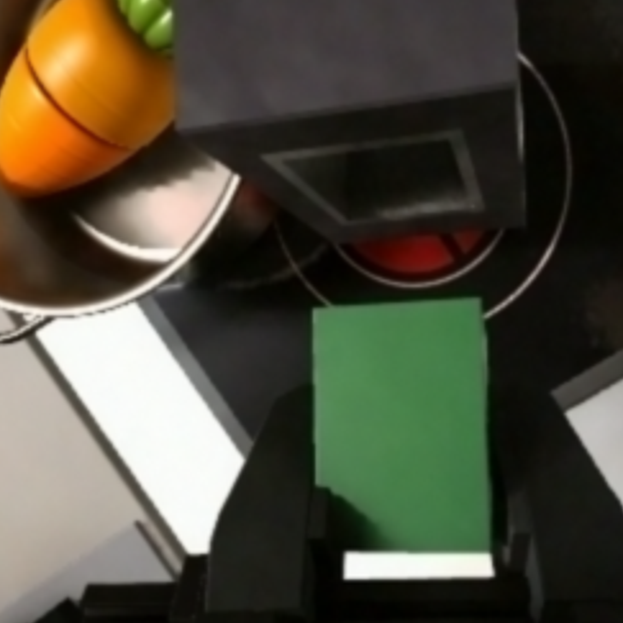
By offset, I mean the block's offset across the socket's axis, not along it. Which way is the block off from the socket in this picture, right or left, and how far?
Right, 3.1 mm
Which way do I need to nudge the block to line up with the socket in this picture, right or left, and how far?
Left, 3.1 mm
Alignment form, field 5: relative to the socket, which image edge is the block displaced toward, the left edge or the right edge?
Right edge
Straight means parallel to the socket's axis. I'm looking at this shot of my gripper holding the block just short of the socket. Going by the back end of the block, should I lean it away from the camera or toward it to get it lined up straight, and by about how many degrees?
Away from the camera, 5°
